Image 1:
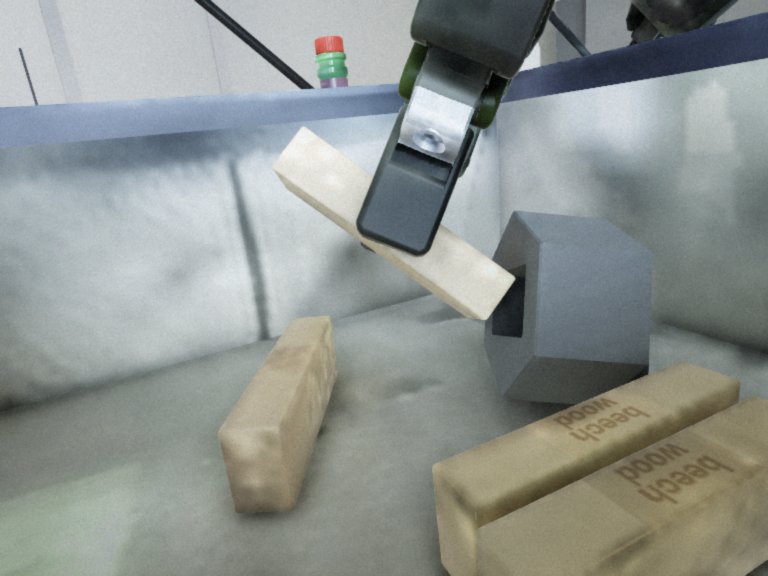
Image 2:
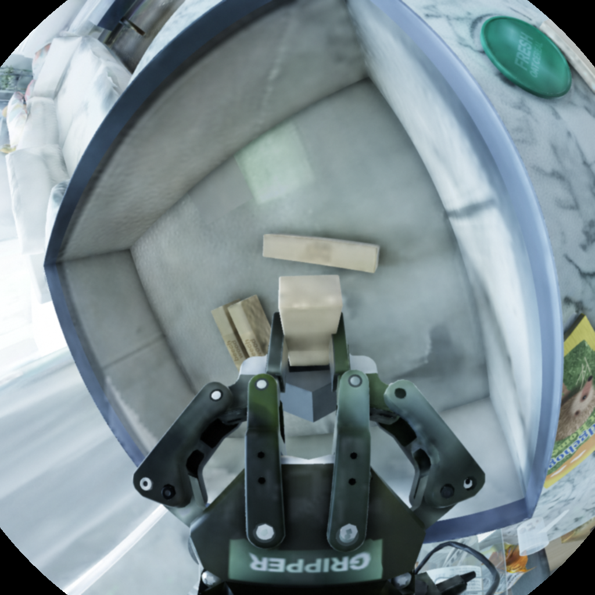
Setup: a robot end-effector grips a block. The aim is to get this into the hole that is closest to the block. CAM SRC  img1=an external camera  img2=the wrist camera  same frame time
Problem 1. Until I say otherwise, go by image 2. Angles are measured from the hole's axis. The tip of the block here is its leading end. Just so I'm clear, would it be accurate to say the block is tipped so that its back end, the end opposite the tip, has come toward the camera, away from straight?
Yes
